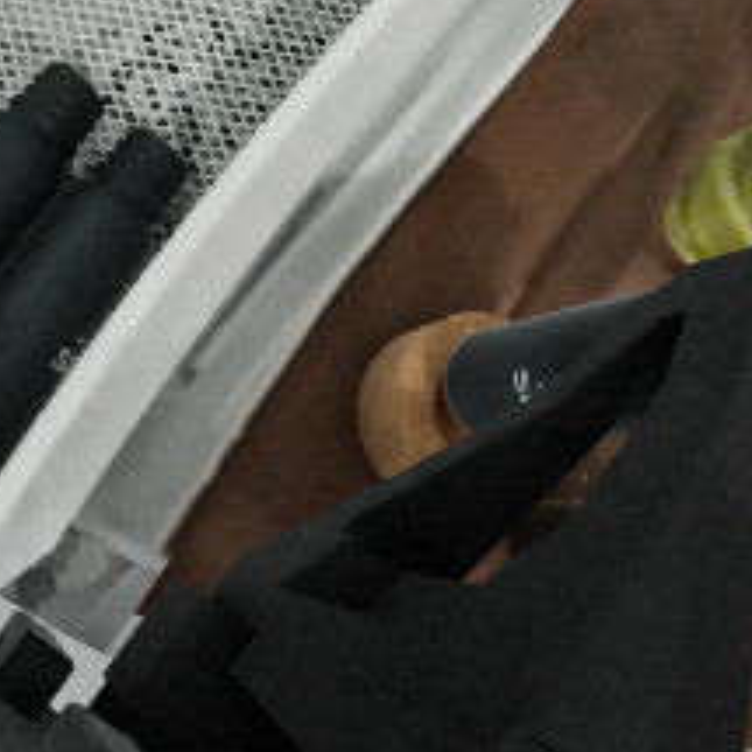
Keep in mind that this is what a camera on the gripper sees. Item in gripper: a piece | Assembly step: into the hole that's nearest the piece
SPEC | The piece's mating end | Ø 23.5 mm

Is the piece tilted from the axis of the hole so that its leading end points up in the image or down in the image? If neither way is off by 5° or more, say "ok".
ok
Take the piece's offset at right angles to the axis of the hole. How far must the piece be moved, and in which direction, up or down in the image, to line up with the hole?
5 mm down
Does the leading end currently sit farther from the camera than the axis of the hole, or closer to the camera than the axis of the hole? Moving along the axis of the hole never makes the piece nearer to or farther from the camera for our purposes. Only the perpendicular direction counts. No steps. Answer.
Closer
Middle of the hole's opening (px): (485, 407)
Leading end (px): (490, 385)
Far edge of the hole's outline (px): (533, 399)
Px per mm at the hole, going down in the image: 4.5
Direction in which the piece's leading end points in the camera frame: [-0.55, 0.19, 0.82]
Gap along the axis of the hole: 10 mm
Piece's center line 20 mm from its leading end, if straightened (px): (537, 375)
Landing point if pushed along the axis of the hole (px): (469, 389)
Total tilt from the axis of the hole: 2.6°
